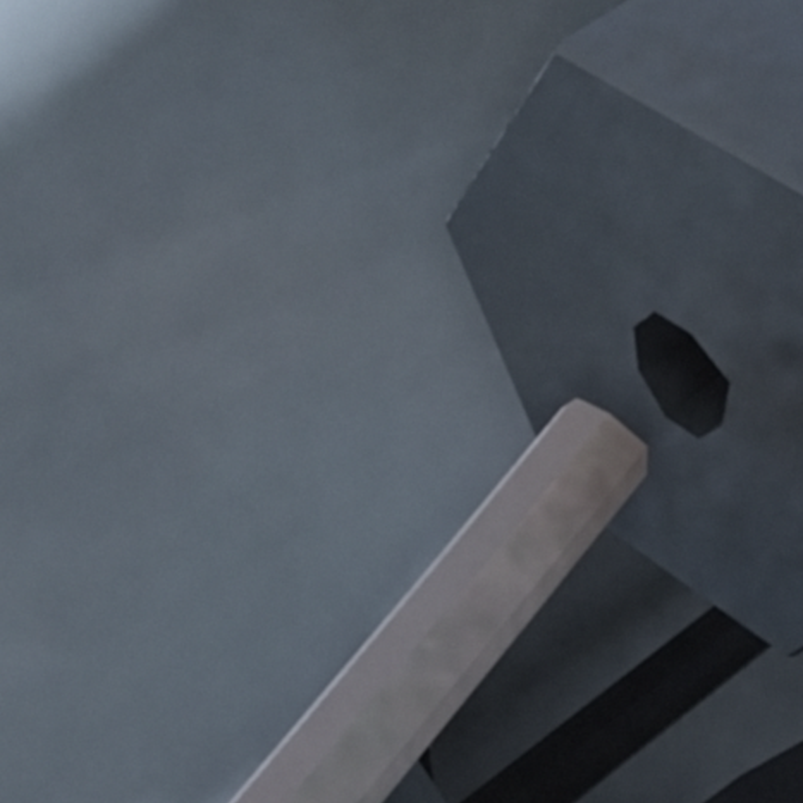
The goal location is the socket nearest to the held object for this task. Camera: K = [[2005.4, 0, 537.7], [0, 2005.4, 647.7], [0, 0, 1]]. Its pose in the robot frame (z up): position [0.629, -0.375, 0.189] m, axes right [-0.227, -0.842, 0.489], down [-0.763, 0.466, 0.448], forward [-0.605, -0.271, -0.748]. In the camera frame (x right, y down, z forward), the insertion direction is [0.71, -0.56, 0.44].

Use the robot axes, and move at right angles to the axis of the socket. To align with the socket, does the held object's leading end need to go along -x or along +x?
+x

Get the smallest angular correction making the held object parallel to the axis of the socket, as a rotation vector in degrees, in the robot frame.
[-5, 3, -11]

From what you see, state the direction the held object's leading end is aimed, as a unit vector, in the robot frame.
[0.20, -0.93, -0.31]

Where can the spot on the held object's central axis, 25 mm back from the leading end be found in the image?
[356, 740]

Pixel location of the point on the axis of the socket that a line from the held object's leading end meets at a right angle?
[606, 431]

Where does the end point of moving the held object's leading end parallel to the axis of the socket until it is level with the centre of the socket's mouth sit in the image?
[678, 386]

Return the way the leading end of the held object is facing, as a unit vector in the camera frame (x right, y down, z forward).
[0.58, -0.73, 0.36]

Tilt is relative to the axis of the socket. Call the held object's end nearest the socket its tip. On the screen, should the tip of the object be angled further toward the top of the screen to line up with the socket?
No

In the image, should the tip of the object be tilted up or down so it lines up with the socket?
down

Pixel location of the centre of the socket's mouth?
[679, 377]

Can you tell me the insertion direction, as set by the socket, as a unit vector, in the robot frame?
[0.00, -0.97, -0.23]

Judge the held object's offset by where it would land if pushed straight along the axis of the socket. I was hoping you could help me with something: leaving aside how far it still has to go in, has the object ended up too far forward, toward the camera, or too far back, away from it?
back

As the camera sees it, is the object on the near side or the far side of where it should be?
the far side

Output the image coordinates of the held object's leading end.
[605, 440]
